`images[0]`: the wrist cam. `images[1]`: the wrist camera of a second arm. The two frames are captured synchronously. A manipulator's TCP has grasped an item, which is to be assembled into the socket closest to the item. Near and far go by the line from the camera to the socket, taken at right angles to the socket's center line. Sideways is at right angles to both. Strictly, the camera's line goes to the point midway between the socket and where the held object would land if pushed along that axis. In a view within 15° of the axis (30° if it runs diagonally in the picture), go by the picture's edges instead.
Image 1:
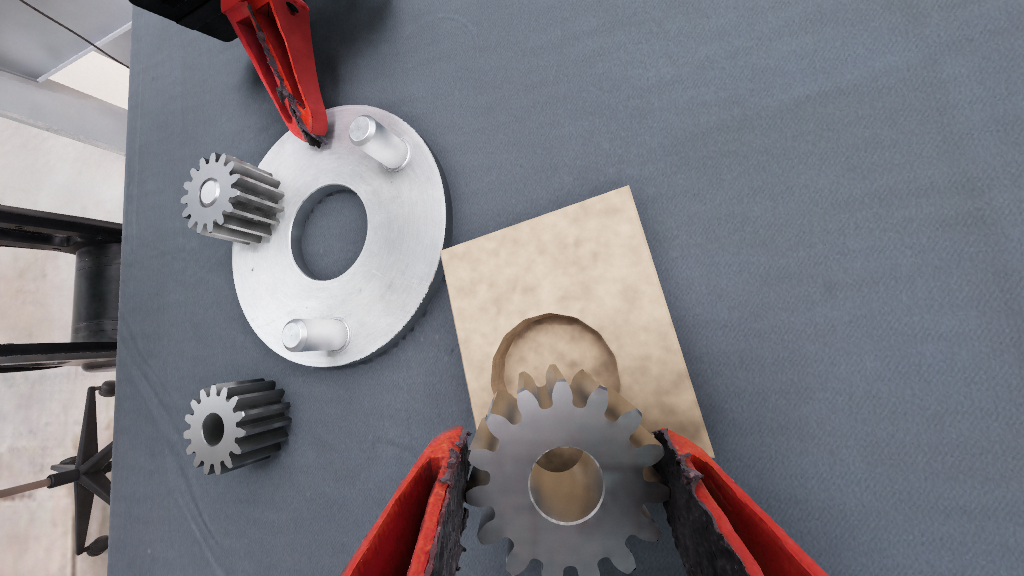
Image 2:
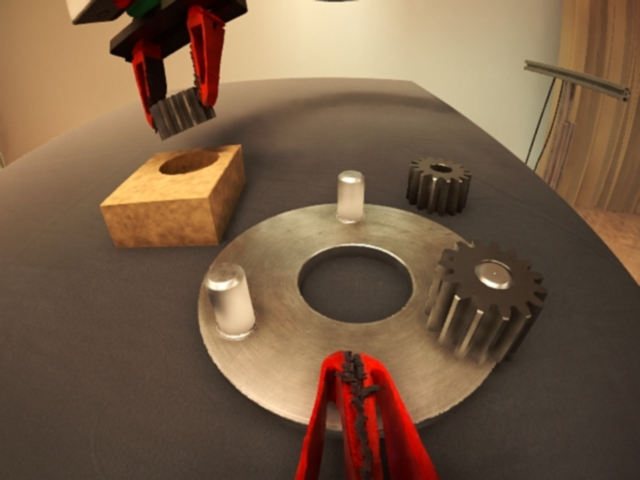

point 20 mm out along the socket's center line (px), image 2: (183, 134)
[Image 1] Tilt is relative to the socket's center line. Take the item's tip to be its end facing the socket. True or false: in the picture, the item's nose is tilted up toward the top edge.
True
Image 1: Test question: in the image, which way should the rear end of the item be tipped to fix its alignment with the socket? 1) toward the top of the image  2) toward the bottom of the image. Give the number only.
1
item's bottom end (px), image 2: (189, 128)
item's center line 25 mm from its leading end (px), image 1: (566, 484)
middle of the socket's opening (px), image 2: (189, 162)
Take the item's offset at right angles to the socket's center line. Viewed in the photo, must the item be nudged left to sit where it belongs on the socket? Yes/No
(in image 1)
Yes
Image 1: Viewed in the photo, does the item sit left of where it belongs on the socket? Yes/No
No
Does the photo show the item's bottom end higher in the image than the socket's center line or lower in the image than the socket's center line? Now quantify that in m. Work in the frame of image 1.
lower, 0.0145 m
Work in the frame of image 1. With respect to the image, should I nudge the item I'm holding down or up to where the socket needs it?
up
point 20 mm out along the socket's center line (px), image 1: (536, 387)
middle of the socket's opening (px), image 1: (551, 379)
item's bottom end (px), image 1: (556, 443)
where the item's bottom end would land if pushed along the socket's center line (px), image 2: (193, 154)
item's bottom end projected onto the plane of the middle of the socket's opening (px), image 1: (569, 425)
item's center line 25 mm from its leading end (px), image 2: (176, 96)
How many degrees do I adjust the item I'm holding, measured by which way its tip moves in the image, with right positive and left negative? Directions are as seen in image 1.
17°
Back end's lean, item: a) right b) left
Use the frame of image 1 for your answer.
a
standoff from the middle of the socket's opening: 0.0202 m
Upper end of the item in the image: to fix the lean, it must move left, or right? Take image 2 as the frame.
right
